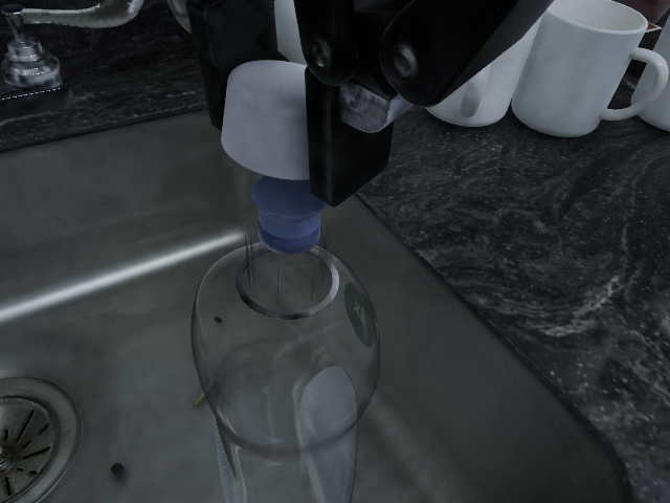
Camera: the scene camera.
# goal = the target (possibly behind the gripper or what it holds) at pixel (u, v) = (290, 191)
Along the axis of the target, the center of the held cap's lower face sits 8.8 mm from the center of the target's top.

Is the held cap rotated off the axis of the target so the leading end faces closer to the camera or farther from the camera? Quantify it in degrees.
4° closer
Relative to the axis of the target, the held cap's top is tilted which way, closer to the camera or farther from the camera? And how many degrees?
4° farther
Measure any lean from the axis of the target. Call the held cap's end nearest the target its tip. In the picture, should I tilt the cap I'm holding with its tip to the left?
No
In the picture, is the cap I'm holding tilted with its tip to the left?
Yes
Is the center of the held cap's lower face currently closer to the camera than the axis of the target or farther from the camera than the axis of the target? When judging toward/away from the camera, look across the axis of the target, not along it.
farther
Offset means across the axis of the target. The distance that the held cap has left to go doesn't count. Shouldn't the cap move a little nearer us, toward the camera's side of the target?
Yes
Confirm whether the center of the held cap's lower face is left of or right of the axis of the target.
left
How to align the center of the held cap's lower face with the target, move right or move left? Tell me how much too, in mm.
2.6 mm right
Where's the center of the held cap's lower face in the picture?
[282, 147]
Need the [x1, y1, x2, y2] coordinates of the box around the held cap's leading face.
[220, 118, 340, 180]
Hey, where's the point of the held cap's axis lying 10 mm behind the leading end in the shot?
[287, 112]
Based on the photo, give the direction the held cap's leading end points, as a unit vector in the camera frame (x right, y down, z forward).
[-0.21, 0.76, 0.61]
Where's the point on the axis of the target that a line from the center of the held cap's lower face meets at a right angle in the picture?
[291, 164]
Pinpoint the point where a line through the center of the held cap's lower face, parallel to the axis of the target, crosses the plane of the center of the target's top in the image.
[281, 174]
